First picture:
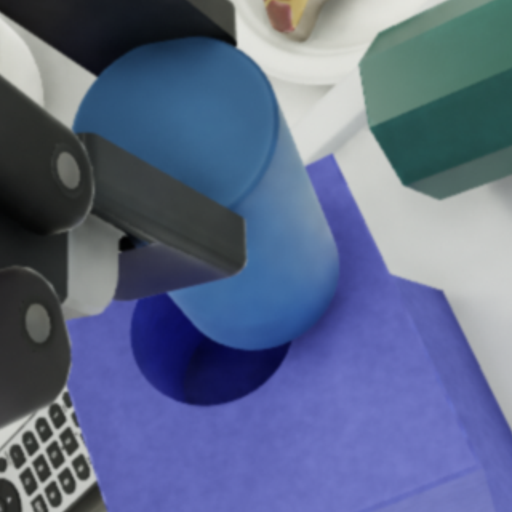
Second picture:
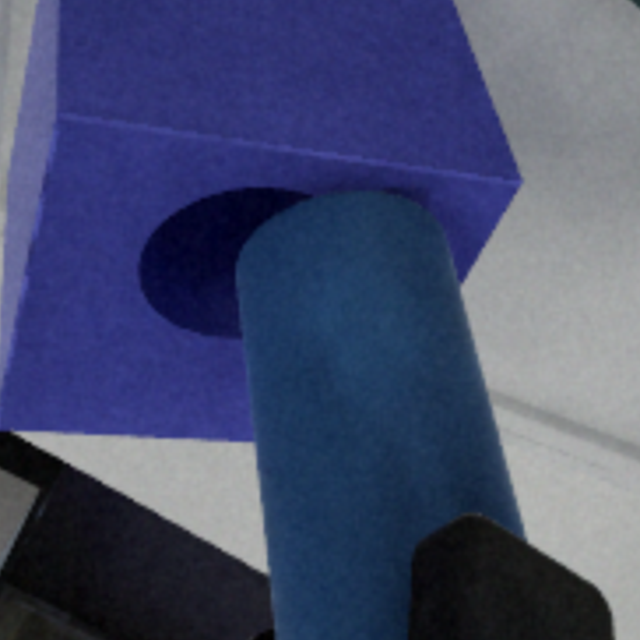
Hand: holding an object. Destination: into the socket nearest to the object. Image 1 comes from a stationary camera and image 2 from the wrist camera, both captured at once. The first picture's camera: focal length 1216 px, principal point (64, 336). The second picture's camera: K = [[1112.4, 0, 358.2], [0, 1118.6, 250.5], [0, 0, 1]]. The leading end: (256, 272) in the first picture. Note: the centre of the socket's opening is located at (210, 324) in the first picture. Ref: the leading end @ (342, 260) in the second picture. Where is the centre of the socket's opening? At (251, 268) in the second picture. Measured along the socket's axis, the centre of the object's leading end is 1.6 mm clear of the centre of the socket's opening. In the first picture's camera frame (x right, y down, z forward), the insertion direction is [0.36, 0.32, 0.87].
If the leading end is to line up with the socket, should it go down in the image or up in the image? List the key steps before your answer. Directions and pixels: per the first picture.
Leading end at (256, 272), socket at (210, 324)
Gap along the axis ≈ 1.6 mm
Pushed straight in, it lands at (258, 275)
Its miss has a component of 42.3 px up in the image
Scale that way ≈ 5.12 px/mm
Offset = 42.3 / 5.12 = 8.3 mm
Answer: down
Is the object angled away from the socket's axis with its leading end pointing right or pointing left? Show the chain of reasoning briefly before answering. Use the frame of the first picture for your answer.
Leading end at (256, 272)
50 mm back along its center line: (189, 159)
If it were straight, that would be at (178, 144)
The difference has a component of 10.5 px right
At about 6.83 px/mm, that's 10.5 / 6.83 = 1.5 mm
Its tail end leans asin(1.5 / 50) = 2° that way, so its leading end points left
Answer: left
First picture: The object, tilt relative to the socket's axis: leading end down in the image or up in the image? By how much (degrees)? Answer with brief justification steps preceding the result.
Leading end at (256, 272)
50 mm back along its center line: (189, 159)
If it were straight, that would be at (178, 144)
The difference has a component of 17.1 px down in the image
At about 6.16 px/mm, that's 17.1 / 6.16 = 2.8 mm
Its tail end leans asin(2.8 / 50) = 3° that way, so its leading end points up in the image
Answer: up, 3 degrees
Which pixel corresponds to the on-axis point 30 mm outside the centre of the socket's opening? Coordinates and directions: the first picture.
(161, 262)
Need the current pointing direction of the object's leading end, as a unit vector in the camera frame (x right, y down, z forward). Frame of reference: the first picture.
[0.34, 0.28, 0.90]
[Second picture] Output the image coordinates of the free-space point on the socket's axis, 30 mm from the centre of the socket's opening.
(277, 453)
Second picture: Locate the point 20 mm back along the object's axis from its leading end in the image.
(365, 383)
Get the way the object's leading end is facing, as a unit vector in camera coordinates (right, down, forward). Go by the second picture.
[-0.16, -0.77, 0.62]
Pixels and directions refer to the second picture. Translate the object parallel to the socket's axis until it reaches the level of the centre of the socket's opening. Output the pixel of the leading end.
(340, 252)
